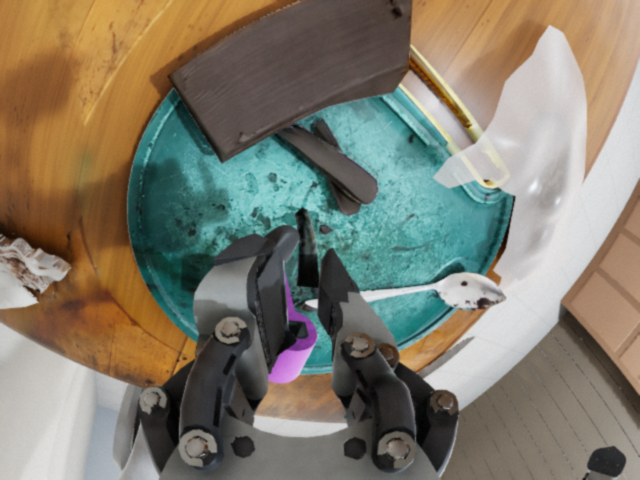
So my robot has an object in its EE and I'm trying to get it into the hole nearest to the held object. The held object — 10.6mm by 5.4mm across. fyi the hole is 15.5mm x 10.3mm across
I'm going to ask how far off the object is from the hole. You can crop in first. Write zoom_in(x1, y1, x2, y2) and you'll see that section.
zoom_in(220, 200, 380, 360)
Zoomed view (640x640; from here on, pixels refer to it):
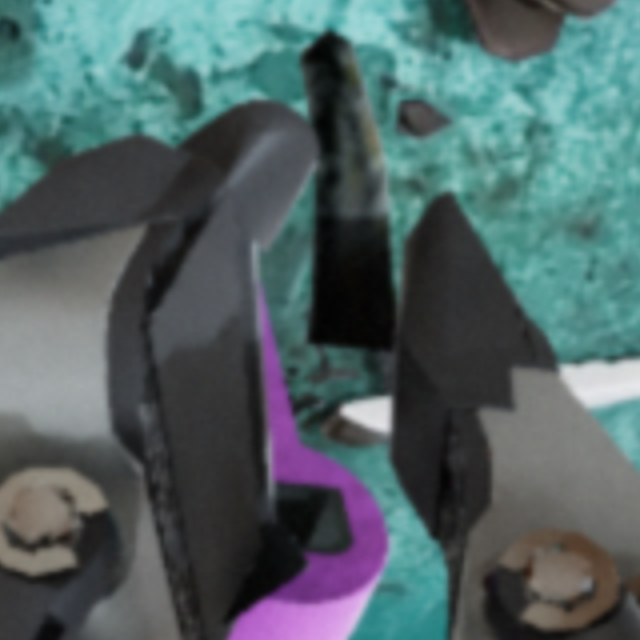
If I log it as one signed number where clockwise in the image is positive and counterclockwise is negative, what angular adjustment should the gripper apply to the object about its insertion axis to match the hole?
-16°
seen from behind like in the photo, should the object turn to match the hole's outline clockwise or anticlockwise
anticlockwise
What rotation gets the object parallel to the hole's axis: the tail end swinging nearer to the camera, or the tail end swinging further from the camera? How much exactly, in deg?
Further, 11°
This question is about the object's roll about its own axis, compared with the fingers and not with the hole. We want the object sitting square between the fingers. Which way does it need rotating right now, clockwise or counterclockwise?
It needs rotating counterclockwise, by 6°.
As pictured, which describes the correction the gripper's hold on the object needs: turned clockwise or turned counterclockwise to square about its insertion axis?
It needs to be turned counterclockwise.
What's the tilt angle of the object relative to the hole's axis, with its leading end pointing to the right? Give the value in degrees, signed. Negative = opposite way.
18
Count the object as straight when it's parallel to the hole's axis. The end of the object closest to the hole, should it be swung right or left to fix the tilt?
It should be swung left.
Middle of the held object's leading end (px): [352, 339]
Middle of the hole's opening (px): [281, 515]
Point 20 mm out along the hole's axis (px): [325, 406]
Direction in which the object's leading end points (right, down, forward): [0.02, 0.82, 0.57]
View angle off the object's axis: 47°
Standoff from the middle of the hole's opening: 30 mm
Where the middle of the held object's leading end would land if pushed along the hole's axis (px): [282, 513]
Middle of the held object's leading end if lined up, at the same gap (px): [351, 341]
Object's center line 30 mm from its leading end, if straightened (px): [440, 117]
